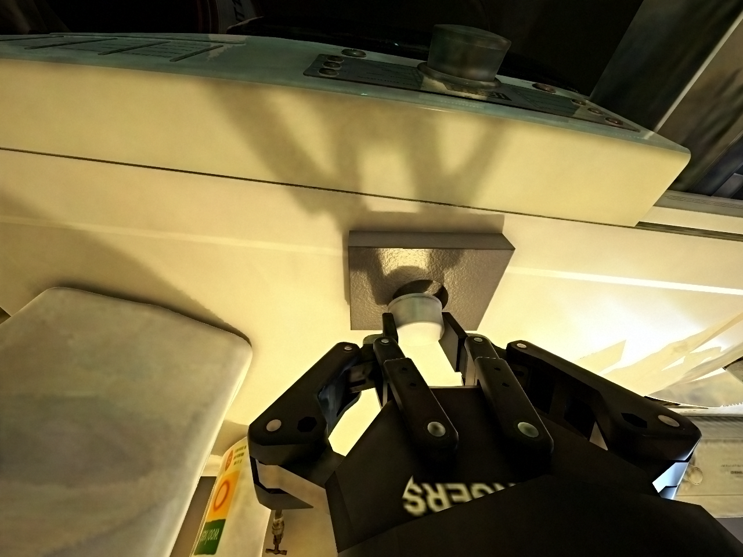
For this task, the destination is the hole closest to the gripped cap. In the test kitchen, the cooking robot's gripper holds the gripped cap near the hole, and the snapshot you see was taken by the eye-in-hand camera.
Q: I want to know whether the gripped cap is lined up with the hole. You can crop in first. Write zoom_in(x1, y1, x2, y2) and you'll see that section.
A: zoom_in(360, 250, 480, 370)
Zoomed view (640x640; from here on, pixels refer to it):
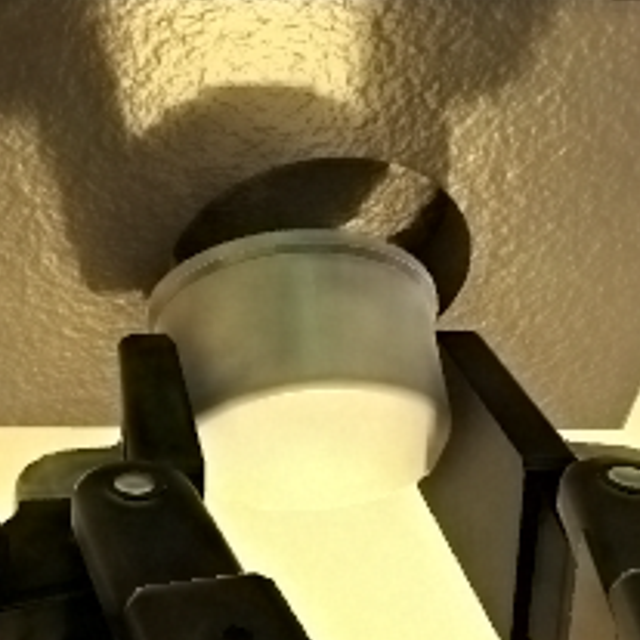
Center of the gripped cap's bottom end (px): (288, 311)
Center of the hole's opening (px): (319, 271)
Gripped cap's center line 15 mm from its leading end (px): (302, 414)
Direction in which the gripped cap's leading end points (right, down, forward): [-0.01, -0.78, 0.63]
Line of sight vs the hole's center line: 46°
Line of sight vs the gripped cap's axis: 59°
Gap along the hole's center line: 6 mm
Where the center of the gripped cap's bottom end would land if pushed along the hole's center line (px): (281, 277)
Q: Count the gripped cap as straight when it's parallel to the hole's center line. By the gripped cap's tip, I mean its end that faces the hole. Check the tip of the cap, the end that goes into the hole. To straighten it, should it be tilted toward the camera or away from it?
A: Away from it
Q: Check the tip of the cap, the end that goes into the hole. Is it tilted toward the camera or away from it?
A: Toward the camera
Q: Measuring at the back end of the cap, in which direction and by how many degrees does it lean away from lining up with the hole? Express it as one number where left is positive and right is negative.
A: +4°
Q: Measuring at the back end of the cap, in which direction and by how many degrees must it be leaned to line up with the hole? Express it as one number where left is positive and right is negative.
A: -4°
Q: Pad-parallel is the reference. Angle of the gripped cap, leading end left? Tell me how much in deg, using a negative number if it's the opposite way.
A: 0
